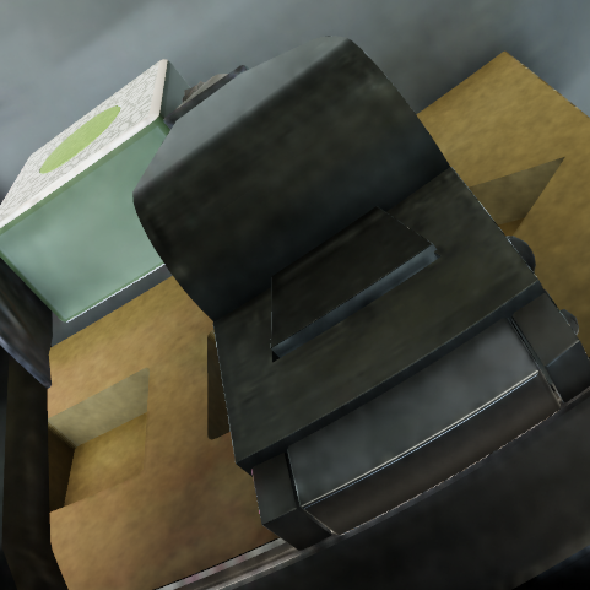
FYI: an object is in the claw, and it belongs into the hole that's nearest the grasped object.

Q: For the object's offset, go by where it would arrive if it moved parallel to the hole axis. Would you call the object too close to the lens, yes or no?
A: Yes
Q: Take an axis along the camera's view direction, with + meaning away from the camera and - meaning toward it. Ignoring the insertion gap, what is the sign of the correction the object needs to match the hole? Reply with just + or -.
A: +
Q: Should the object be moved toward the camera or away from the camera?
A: away from the camera
